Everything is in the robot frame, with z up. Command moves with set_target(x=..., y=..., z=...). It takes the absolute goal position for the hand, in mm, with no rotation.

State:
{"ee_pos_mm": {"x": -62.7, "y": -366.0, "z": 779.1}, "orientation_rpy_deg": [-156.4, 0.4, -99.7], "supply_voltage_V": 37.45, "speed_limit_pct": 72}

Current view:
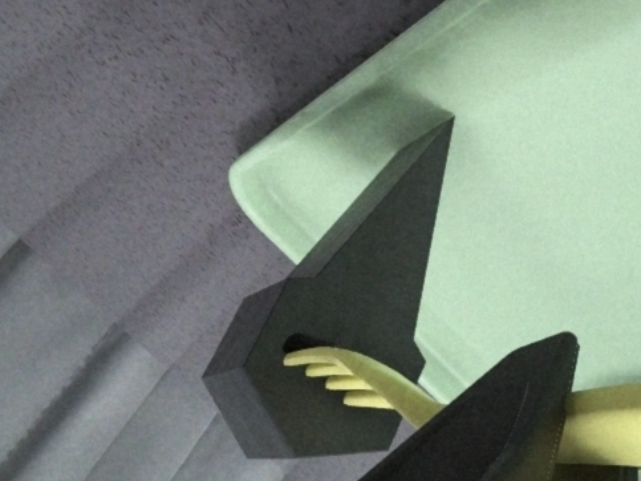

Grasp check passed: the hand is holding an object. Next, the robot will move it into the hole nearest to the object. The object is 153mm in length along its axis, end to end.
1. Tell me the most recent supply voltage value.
37.45 V

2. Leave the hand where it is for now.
set_target(x=-62.7, y=-366.0, z=779.1)
